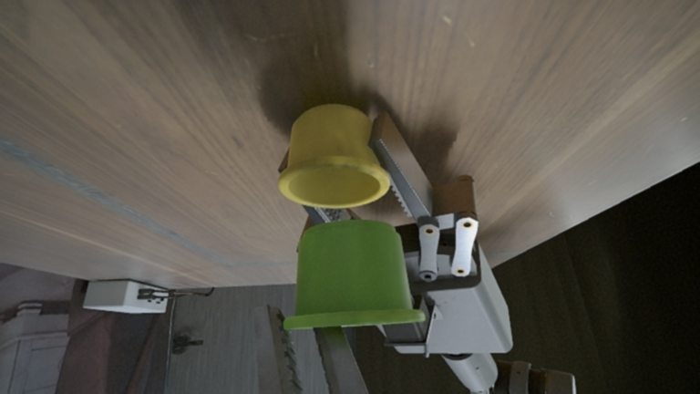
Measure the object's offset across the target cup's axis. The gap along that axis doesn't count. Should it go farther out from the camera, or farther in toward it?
Farther out from the camera, 24.9 mm.
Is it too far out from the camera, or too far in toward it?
Too far in toward the camera, 24.9 mm.
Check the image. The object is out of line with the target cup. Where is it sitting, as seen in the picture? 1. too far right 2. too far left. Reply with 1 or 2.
1
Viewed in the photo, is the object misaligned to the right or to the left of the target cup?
Right
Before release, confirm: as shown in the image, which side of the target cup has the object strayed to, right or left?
Right
